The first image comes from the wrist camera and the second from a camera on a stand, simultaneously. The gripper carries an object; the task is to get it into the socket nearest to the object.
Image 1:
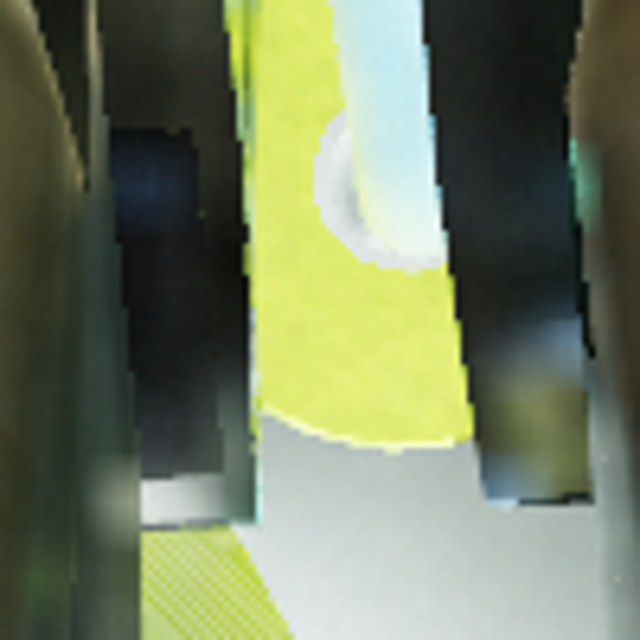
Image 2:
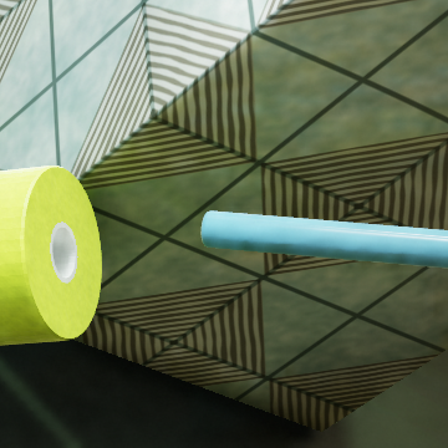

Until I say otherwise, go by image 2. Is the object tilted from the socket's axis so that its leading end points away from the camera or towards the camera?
towards
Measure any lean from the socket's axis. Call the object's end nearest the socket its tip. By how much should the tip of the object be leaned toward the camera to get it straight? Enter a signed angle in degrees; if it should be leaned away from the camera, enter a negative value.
-9°
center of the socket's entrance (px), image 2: (64, 252)
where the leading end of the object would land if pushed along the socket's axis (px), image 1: (368, 205)
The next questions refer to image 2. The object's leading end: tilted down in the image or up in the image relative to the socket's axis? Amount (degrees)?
10° up
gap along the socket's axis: 28.1 mm
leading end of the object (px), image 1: (421, 199)
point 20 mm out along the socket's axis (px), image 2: (160, 243)
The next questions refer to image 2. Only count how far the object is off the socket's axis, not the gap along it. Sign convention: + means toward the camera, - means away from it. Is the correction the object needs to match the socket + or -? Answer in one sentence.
The correction is +.
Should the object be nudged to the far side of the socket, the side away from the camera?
No
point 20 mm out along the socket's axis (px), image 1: (446, 170)
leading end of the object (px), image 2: (204, 228)
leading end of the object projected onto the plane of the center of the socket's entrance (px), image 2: (68, 241)
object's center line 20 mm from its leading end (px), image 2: (310, 237)
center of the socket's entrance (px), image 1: (406, 177)
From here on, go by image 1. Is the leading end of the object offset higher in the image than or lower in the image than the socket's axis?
lower
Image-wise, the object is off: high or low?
Low
